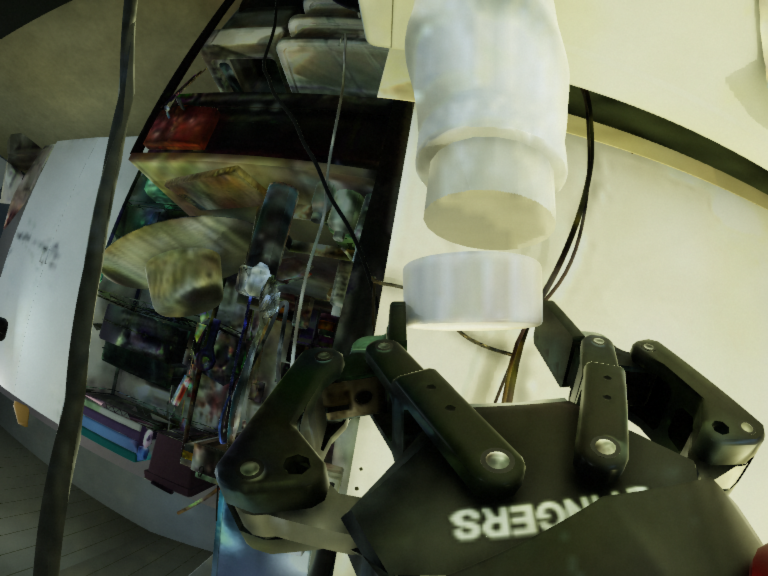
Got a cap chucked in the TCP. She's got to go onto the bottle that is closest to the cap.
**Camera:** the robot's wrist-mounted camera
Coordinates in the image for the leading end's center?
(472, 267)

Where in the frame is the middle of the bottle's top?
(489, 224)

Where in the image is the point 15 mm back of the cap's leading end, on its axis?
(472, 300)

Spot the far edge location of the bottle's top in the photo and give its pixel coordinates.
(487, 250)

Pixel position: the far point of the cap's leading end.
(471, 279)

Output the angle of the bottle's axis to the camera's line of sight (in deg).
64

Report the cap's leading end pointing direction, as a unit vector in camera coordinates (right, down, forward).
[0.01, -0.99, 0.16]

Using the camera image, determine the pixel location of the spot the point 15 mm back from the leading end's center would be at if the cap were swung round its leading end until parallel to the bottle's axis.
(469, 299)

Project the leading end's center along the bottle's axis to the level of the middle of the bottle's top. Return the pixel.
(474, 240)

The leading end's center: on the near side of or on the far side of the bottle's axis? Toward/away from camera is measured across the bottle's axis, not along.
Far side

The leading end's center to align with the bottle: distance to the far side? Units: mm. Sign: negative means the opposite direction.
-17

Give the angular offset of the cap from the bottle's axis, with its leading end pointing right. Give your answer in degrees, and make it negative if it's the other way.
-6

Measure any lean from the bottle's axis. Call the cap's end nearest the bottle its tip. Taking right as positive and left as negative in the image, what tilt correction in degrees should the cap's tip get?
6°

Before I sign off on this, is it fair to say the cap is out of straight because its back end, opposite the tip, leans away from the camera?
Yes

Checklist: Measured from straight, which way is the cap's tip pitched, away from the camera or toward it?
The tip is pitched 7° toward the camera.
